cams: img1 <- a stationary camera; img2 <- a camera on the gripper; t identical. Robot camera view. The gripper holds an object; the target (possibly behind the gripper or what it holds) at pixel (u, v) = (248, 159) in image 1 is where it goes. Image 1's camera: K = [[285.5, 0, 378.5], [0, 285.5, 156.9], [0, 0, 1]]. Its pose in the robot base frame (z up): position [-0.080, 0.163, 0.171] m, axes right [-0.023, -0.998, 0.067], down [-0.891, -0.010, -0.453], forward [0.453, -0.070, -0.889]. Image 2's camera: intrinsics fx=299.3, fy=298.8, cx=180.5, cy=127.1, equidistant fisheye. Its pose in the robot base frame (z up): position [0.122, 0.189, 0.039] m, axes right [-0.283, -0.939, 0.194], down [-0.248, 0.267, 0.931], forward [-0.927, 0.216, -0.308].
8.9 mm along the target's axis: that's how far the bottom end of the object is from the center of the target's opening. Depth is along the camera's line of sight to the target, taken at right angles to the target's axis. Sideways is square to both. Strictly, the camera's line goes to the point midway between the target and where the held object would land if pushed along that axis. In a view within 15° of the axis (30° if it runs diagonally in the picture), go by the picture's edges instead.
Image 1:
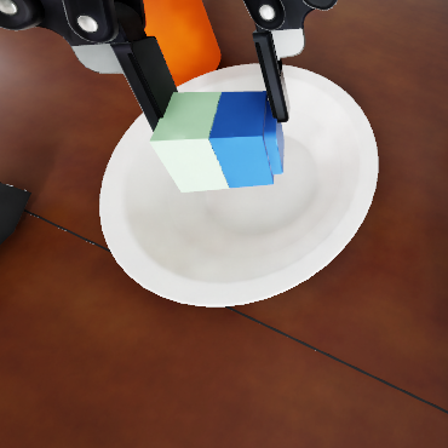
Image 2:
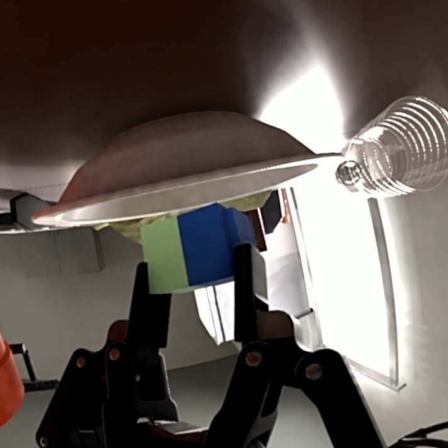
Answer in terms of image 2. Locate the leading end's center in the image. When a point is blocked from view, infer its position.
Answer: [192, 222]

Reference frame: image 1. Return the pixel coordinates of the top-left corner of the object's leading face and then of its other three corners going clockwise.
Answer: [196, 143], [276, 139], [273, 184], [181, 192]

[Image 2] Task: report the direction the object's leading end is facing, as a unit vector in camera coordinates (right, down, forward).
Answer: [-0.16, -0.81, 0.57]

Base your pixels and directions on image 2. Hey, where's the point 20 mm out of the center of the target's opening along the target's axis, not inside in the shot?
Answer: [199, 245]

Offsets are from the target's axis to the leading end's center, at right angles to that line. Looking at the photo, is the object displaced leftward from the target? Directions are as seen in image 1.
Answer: Yes

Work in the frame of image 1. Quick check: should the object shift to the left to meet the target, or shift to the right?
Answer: It should shift to the right.

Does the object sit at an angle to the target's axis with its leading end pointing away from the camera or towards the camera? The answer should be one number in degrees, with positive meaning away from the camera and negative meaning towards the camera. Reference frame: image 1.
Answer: -10

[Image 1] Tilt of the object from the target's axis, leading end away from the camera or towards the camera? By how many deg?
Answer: 10° towards

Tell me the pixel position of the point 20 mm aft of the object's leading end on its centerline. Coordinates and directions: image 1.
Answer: [222, 133]

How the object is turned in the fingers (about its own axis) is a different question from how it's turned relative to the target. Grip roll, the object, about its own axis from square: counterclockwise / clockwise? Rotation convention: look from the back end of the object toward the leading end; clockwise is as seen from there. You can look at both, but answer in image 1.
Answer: Clockwise

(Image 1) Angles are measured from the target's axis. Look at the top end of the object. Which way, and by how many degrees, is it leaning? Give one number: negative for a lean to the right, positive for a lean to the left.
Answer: -14°

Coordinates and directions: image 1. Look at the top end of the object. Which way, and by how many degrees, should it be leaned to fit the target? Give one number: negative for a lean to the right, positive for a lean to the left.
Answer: +14°

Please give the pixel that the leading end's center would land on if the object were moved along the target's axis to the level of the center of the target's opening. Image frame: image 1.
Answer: [240, 170]

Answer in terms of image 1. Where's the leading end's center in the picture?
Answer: [233, 163]

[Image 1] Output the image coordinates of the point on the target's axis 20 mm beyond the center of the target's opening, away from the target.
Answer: [233, 140]

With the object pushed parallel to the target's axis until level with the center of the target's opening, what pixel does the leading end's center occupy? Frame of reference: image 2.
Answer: [188, 203]

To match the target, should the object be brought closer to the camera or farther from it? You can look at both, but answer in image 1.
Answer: Farther

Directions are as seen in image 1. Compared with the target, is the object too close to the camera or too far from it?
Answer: Too close

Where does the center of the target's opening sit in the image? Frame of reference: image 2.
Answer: [190, 202]

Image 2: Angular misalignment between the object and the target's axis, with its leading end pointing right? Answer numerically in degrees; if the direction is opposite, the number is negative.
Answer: 1

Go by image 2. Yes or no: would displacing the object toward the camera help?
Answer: Yes

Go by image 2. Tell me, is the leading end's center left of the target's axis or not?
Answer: Yes
